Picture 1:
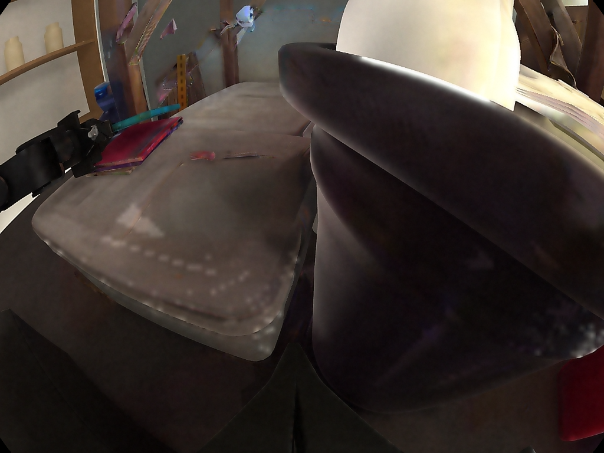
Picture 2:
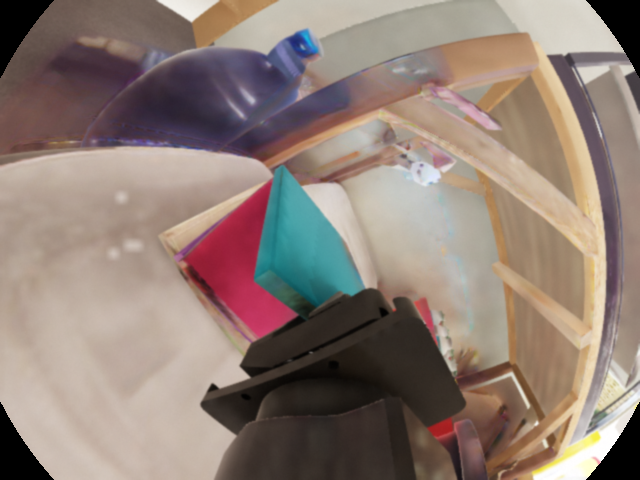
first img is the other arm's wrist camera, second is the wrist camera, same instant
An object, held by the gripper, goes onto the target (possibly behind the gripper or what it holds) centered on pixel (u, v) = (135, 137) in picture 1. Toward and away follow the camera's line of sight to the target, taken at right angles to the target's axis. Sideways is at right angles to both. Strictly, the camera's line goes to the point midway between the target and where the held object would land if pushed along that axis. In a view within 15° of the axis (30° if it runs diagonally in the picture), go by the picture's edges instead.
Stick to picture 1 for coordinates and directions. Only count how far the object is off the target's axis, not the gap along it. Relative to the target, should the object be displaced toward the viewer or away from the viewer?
Away from the viewer

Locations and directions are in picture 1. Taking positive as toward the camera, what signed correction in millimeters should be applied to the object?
-8.3 mm

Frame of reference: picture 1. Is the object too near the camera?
Yes

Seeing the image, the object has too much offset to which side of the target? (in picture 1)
The right

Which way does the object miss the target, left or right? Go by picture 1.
right

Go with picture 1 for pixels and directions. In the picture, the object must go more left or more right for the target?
More left

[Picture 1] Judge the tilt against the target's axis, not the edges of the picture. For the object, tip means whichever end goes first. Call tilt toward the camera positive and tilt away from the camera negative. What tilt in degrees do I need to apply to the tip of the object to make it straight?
-15°

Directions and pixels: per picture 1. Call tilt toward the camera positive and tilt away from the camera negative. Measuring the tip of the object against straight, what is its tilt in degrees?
+15°
